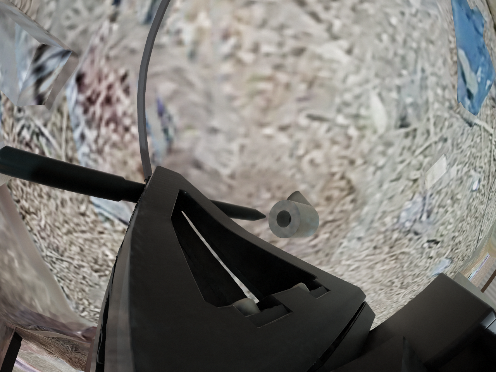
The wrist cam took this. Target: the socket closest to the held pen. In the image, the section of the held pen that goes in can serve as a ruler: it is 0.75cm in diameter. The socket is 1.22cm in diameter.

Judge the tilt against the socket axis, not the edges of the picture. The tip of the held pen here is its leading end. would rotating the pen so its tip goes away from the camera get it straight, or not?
no
